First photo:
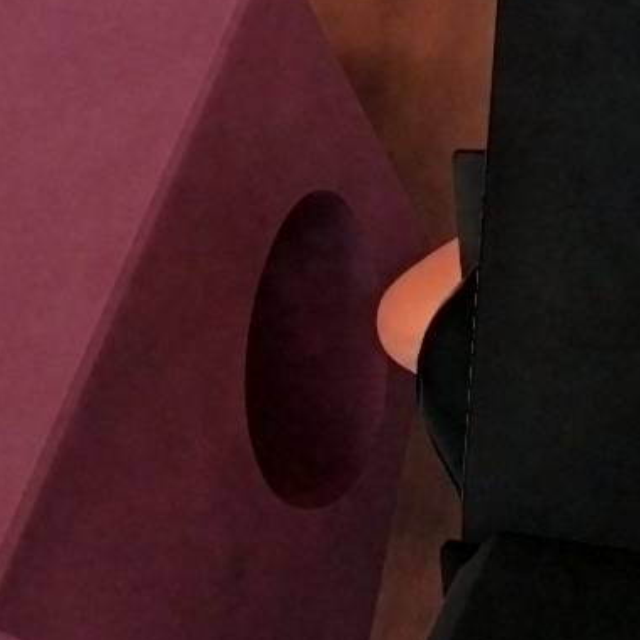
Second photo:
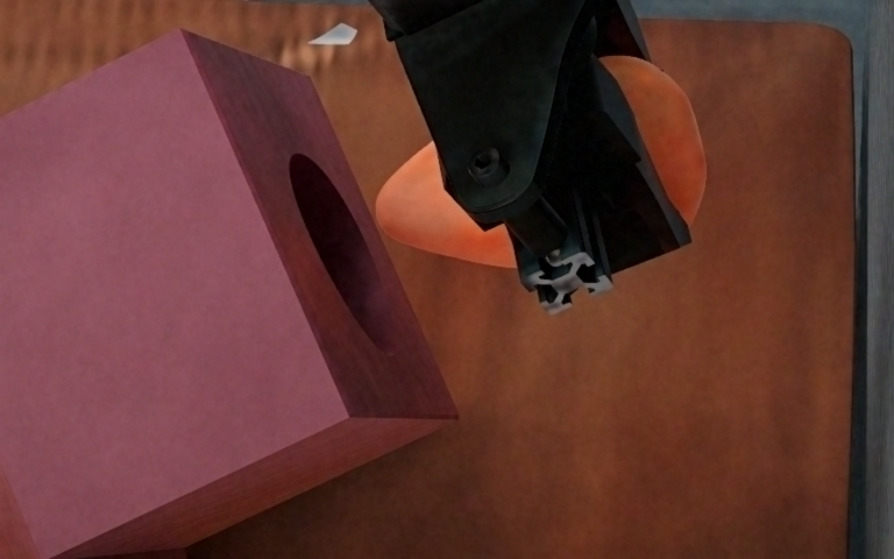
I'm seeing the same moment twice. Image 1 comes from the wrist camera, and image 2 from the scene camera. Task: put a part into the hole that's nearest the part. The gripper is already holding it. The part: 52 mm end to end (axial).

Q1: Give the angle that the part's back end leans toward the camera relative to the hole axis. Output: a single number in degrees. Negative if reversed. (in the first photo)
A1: -14.6
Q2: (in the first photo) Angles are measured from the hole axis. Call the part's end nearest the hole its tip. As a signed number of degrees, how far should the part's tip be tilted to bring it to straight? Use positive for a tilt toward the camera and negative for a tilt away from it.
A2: -14.6°
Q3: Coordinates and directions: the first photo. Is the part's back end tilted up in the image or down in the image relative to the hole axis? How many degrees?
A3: Up, 4.7°
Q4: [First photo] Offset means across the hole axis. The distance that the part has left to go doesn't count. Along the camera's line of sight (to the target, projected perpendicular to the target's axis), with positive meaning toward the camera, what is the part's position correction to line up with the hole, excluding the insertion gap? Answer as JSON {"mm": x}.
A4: {"mm": -1.8}
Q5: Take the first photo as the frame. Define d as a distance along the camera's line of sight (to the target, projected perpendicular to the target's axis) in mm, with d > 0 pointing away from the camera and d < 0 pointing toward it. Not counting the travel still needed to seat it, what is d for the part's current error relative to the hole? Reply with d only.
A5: -1.8
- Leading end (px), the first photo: [377, 324]
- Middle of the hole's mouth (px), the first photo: [327, 351]
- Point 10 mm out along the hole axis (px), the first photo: [410, 351]
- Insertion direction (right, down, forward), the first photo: [-0.96, 0.06, 0.28]
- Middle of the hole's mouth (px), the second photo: [343, 251]
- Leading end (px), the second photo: [376, 216]
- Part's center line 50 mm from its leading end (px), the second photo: [683, 141]
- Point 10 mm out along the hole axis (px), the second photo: [399, 224]
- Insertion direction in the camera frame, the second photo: [-0.89, 0.42, 0.19]
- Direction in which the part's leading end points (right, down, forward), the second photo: [-0.97, 0.24, 0.02]
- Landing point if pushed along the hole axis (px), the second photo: [338, 234]
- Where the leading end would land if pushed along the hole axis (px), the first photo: [320, 325]
